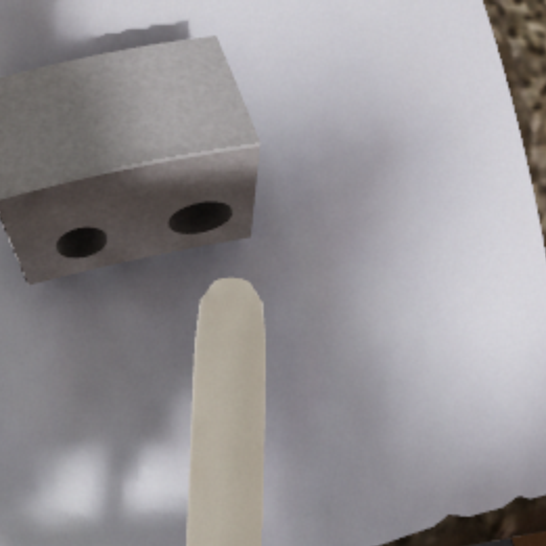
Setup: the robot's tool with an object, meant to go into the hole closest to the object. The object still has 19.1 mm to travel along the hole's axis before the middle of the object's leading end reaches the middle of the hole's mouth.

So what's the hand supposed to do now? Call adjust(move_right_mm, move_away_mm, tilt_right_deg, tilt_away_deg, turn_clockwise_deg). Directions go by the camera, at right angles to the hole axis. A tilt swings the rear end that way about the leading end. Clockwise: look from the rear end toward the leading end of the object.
adjust(-2.0, 3.4, 15, 3, 0)
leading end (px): [231, 285]
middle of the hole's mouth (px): [200, 218]
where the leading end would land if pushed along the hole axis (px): [207, 205]
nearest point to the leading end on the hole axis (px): [224, 296]
